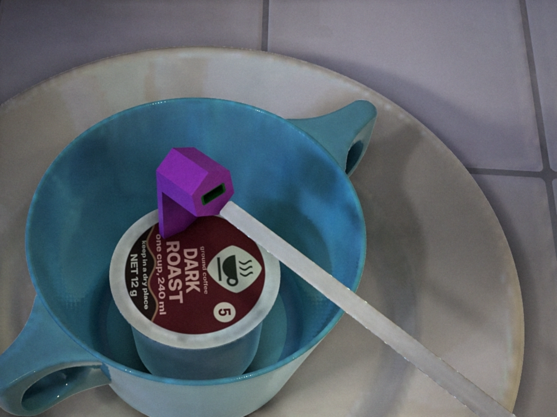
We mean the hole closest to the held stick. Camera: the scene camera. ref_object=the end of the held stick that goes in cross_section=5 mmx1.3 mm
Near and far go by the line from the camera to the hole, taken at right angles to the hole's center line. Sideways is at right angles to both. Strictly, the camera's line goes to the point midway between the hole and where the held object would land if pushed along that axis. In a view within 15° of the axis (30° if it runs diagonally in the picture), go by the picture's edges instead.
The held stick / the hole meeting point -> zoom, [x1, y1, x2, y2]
[170, 160, 290, 280]
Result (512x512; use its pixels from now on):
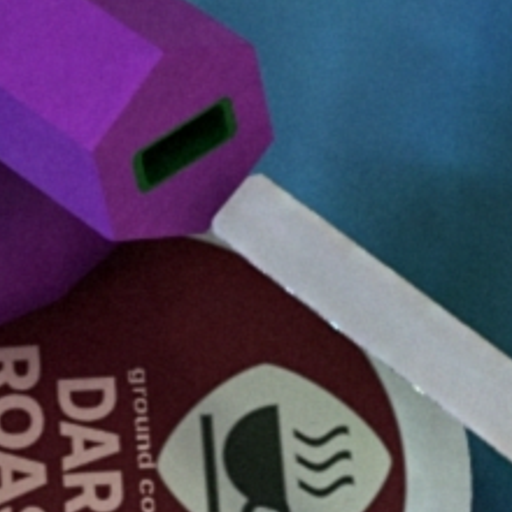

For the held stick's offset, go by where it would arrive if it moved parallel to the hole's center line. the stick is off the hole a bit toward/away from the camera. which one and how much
away, 4.1 mm

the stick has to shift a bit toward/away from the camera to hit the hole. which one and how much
toward, 4.1 mm

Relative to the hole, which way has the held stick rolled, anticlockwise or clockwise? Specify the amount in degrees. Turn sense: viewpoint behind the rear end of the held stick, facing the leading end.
anticlockwise, 27°

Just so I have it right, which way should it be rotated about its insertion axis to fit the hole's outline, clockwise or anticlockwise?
Clockwise

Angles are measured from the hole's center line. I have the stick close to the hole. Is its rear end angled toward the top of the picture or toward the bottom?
Bottom
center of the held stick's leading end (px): (235, 201)
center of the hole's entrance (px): (185, 144)
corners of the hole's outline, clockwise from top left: (139, 153), (221, 102), (229, 136), (148, 187)
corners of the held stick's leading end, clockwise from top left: (255, 167), (265, 176), (215, 235), (205, 227)
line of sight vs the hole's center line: 47°
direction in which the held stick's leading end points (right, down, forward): [-0.62, -0.46, 0.63]
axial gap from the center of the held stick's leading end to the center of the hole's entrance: 2.6 mm
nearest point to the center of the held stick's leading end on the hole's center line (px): (210, 162)
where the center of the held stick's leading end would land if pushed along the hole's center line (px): (210, 184)
